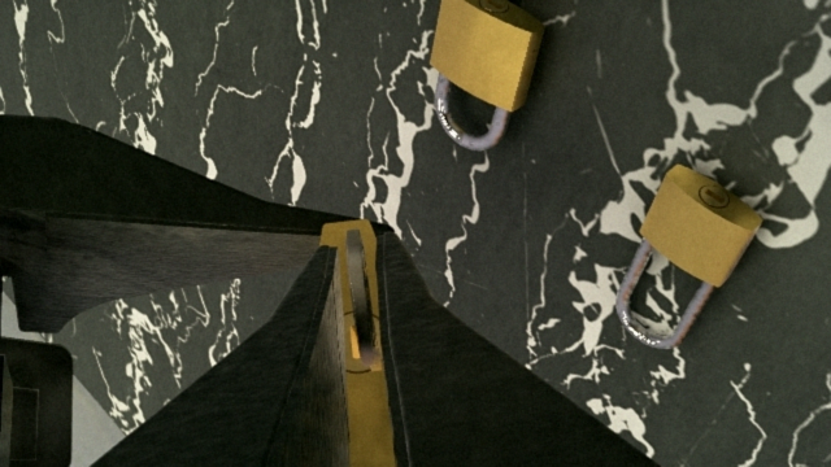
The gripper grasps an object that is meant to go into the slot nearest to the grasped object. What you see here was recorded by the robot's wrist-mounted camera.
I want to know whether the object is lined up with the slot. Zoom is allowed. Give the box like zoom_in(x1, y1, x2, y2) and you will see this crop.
zoom_in(290, 290, 450, 450)
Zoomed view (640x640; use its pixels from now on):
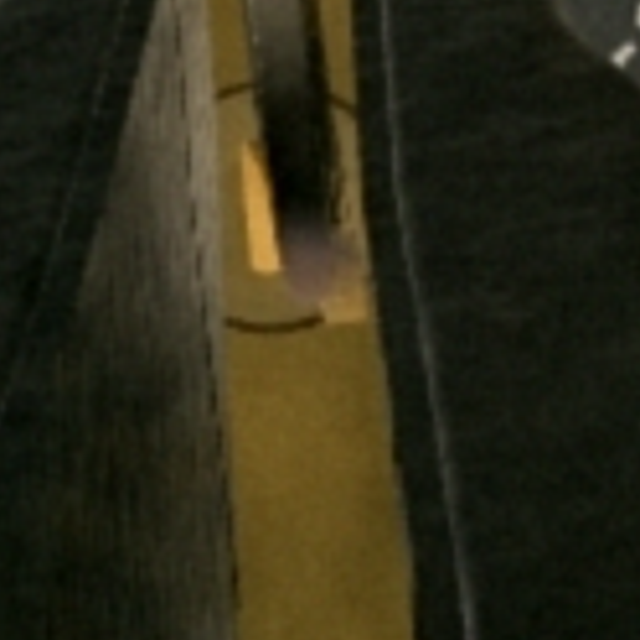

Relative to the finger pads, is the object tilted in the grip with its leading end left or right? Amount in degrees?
Left, 1°

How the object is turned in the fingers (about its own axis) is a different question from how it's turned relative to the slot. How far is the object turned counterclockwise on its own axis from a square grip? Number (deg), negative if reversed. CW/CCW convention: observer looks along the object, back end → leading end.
5

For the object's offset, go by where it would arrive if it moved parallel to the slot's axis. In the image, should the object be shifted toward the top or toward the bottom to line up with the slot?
Toward the top

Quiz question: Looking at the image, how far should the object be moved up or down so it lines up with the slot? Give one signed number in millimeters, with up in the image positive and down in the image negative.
+5.8 mm

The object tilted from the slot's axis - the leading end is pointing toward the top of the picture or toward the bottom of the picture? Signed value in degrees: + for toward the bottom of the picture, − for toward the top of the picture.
5
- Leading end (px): (343, 289)
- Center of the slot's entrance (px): (271, 204)
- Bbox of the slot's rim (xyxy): [238, 135, 304, 274]
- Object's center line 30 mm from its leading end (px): (292, 63)
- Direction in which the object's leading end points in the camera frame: [0.02, 0.39, 0.92]
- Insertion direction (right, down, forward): [0.02, 0.30, 0.95]
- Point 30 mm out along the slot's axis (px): (212, 52)

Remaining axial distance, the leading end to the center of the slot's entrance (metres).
Can't tell exactly when looking along the axis: probably 0.0000 to 0.0160 m. A look from the side would help.
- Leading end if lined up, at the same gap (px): (252, 155)
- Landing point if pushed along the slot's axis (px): (357, 330)
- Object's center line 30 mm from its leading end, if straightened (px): (293, 140)
